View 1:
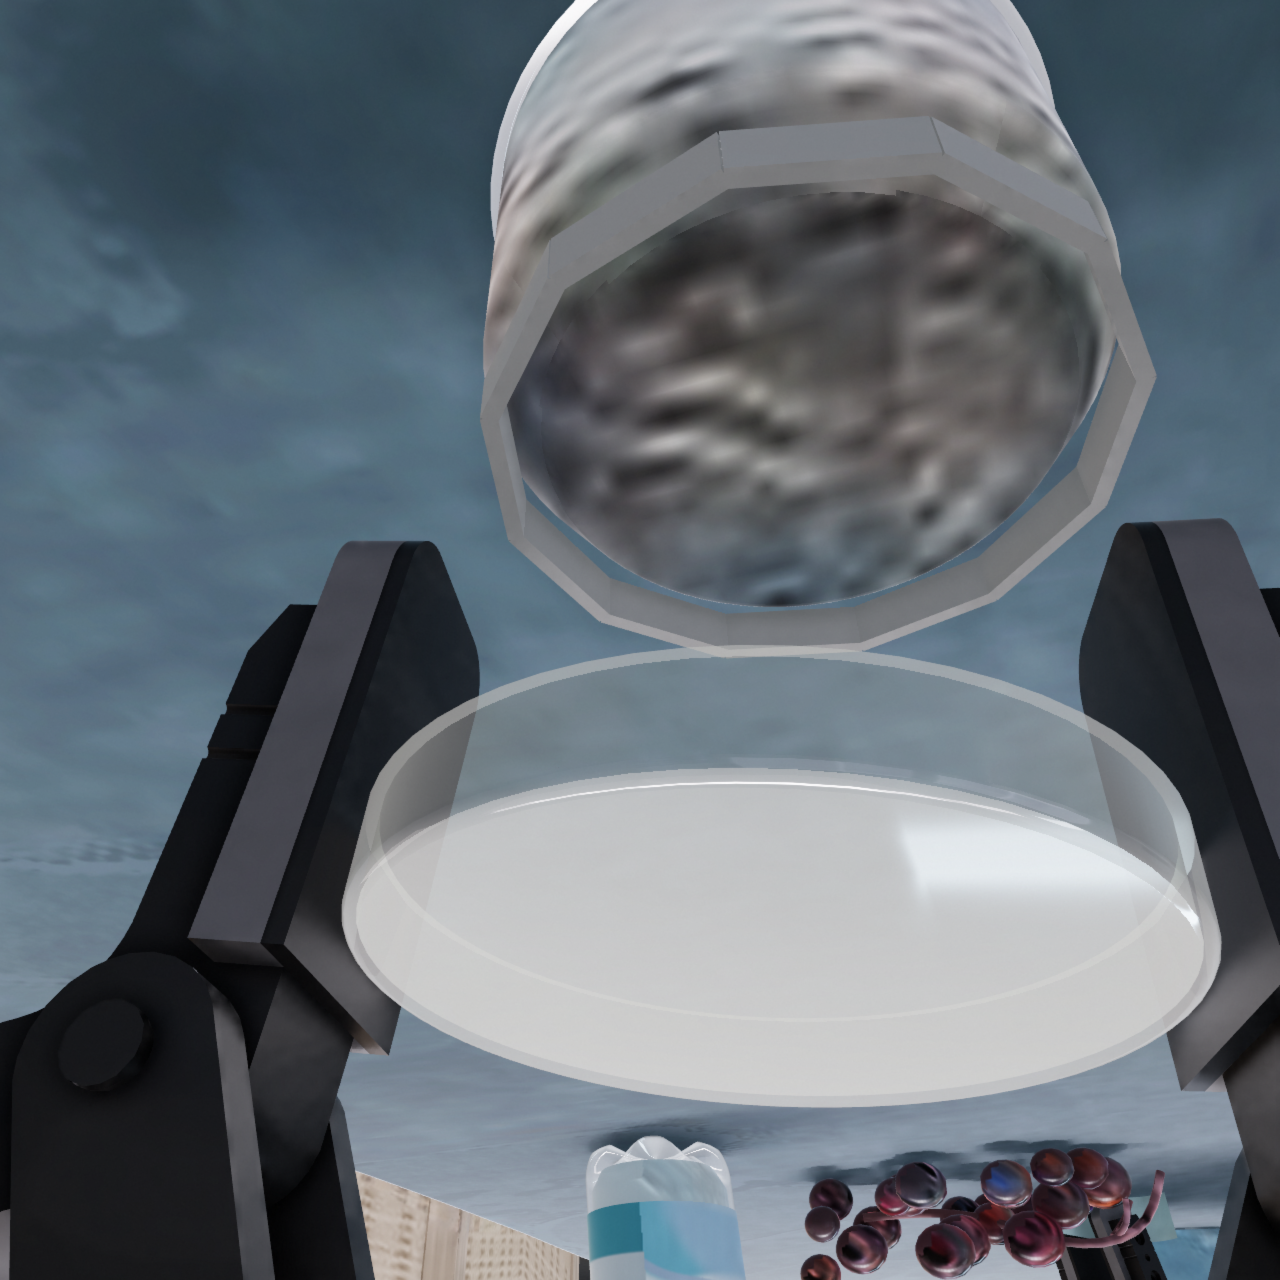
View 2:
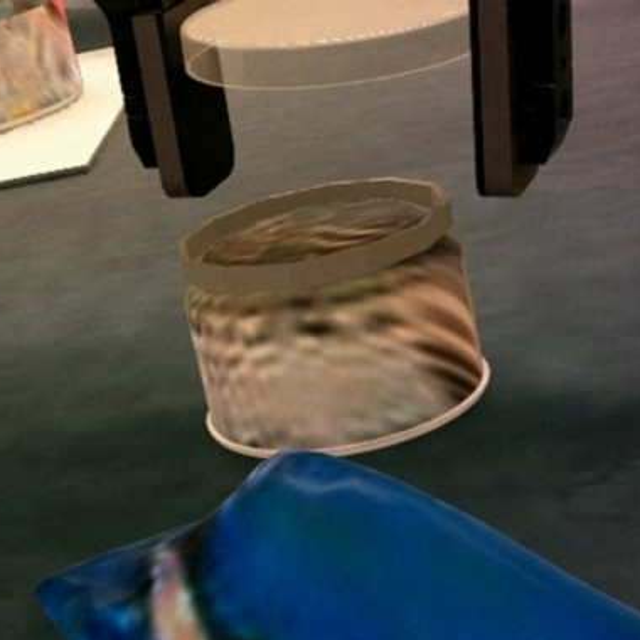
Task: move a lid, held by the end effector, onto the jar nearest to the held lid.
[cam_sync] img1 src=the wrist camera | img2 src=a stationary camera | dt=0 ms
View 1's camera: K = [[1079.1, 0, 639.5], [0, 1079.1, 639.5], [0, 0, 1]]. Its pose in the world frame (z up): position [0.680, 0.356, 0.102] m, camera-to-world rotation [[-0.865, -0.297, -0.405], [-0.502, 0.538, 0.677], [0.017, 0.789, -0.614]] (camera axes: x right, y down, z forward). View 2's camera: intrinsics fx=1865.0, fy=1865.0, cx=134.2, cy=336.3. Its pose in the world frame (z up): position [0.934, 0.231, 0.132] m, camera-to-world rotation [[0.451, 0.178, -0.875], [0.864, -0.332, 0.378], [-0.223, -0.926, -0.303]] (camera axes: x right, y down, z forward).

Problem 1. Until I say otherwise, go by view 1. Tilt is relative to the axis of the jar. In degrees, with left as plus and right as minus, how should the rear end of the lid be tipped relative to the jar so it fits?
-5°
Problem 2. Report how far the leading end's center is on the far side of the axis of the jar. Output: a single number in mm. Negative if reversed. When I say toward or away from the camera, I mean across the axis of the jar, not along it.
13.8
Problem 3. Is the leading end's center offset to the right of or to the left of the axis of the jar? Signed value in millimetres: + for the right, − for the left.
-7.6
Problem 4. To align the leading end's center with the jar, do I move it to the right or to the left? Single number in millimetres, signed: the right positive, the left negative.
7.6
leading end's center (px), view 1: (761, 886)
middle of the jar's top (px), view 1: (808, 464)
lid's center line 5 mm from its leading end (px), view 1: (760, 951)
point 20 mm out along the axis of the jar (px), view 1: (841, 664)
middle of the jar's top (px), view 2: (310, 221)
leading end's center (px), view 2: (339, 46)
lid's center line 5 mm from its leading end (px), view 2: (336, 20)
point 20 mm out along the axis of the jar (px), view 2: (289, 119)
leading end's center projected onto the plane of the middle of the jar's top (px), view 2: (368, 194)
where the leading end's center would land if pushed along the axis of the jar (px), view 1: (733, 586)
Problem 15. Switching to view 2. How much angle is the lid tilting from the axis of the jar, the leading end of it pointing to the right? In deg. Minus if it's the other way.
-5
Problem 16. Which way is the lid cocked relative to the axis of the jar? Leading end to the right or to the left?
left
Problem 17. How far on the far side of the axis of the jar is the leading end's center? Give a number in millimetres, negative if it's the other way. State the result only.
10.6
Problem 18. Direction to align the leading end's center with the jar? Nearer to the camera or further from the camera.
nearer
